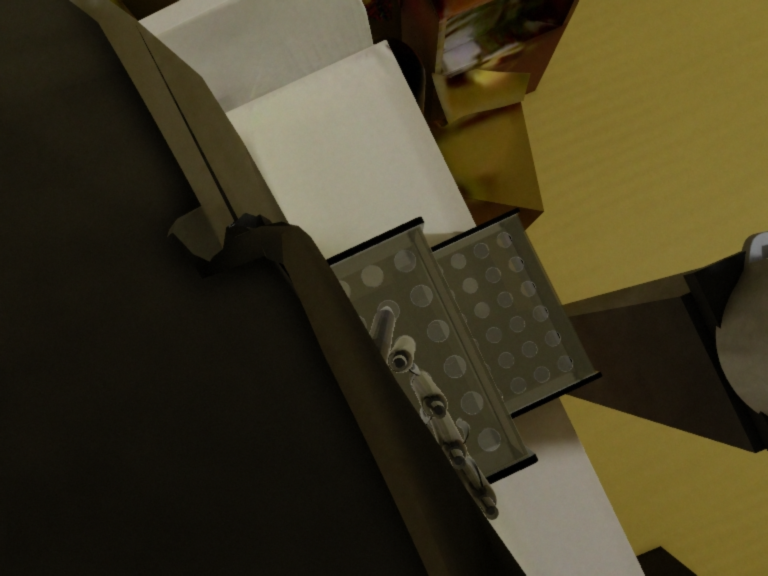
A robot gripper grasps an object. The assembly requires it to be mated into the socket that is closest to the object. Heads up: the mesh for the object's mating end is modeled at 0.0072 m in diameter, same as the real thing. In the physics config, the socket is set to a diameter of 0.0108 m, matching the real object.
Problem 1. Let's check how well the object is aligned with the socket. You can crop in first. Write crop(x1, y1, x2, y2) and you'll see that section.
crop(330, 250, 430, 350)
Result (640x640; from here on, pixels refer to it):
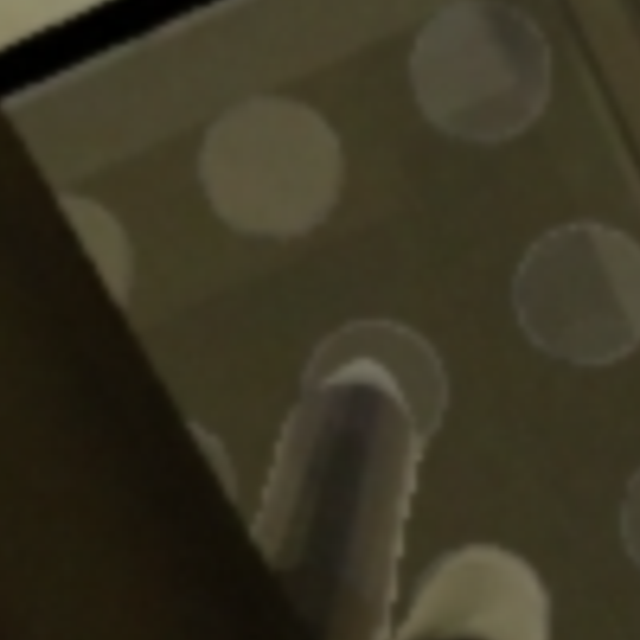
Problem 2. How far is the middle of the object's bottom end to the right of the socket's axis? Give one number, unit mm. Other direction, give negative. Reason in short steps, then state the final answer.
Lower end at [366, 379], socket at [374, 390]
Gap along the axis ≈ 9.9 mm
Pushed straight in, it lands at [371, 386]
Its miss has a component of 3.2 px left
Scale that way ≈ 12.16 px/mm
Offset = 3.2 / 12.16 = 0.3 mm
=> -0.3
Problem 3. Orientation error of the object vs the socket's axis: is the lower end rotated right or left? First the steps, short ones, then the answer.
Lower end at [366, 379]
30 mm back along its center line: [334, 509]
If it were straight, that would be at [350, 352]
The difference has a component of 17.1 px left
At about 13.95 px/mm, that's 17.1 / 13.95 = 1.2 mm
Its rear end leans asin(1.2 / 30) = 2° that way, so its lower end points right
=> Right
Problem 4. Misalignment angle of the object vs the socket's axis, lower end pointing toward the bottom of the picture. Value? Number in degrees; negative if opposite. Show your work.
Lower end at [366, 379]
30 mm back along its center line: [334, 509]
If it were straight, that would be at [350, 352]
The difference has a component of 155.0 px toward the bottom of the picture
At about 13.96 px/mm, that's 155.0 / 13.96 = 11.1 mm
Its rear end leans asin(11.1 / 30) = 22° that way, so its lower end points toward the top of the picture
=> -22
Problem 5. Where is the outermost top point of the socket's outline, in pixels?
[374, 323]
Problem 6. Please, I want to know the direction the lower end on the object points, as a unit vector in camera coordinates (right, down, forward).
[0.08, -0.28, 0.96]
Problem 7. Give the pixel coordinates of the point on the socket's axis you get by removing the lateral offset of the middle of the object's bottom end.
[370, 383]
